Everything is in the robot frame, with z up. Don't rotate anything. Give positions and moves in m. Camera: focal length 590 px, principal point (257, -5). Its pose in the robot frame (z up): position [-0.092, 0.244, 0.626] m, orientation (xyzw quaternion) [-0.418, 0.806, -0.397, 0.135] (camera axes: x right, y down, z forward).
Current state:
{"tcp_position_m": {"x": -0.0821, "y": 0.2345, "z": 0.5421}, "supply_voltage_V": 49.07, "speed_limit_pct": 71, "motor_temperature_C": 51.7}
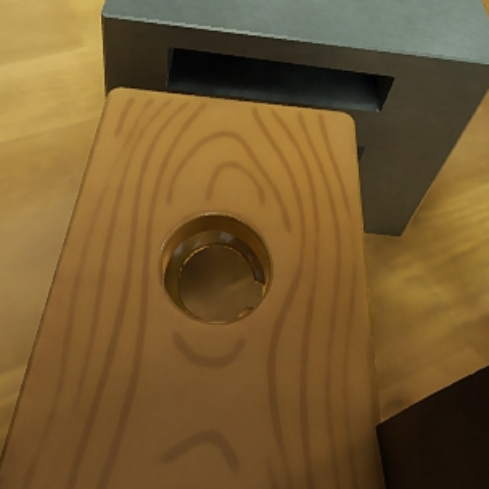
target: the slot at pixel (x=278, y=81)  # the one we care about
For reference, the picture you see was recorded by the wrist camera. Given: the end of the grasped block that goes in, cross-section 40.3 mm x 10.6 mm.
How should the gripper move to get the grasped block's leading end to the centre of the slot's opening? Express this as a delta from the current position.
{"x": 0.0013, "y": -0.0121, "z": -0.0015}

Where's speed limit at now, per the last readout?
71%
